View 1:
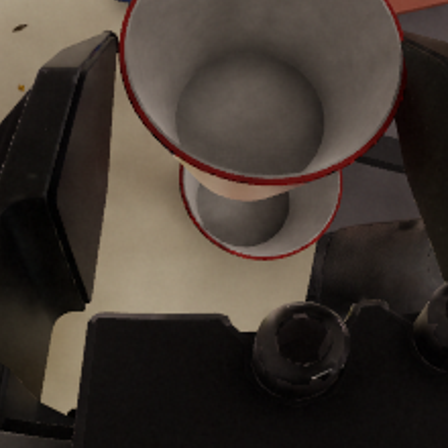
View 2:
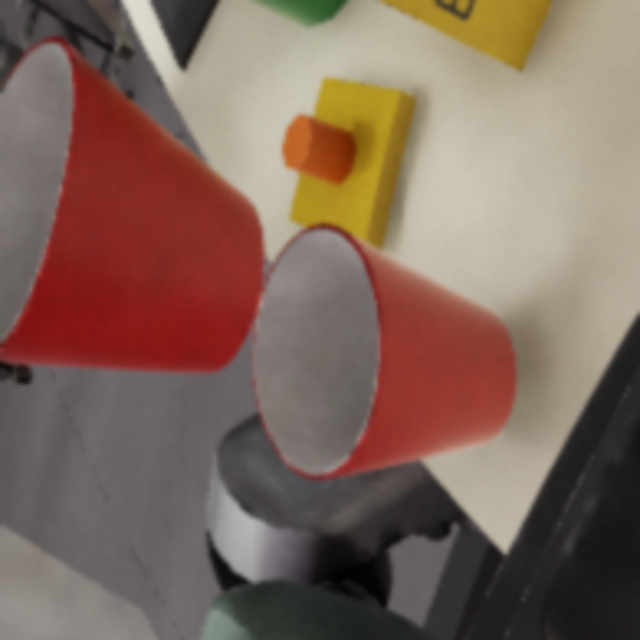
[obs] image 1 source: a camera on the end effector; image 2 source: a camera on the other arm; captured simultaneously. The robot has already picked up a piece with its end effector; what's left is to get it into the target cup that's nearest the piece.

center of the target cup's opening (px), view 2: (311, 350)
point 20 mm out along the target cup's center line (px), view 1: (278, 159)
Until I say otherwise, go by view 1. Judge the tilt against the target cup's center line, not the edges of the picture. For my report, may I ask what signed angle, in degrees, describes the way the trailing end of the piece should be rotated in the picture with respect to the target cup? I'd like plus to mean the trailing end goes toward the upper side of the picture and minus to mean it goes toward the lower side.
-2°
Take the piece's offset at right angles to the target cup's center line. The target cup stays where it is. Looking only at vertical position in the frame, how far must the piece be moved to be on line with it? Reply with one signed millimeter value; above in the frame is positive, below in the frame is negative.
-3.4 mm
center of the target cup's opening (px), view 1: (263, 177)
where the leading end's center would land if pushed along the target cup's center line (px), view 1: (229, 167)
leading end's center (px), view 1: (246, 137)
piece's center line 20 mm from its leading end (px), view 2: (137, 250)
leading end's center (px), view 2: (217, 281)
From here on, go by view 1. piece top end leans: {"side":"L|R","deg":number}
{"side":"L","deg":6}
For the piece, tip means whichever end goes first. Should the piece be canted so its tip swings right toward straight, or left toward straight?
Left
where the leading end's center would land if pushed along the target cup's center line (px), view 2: (329, 307)
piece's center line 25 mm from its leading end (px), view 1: (255, 97)
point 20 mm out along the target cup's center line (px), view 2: (237, 336)
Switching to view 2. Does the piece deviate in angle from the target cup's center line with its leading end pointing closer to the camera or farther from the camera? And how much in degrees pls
3° farther
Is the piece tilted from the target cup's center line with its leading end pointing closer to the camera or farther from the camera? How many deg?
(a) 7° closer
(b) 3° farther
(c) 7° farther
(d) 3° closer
b
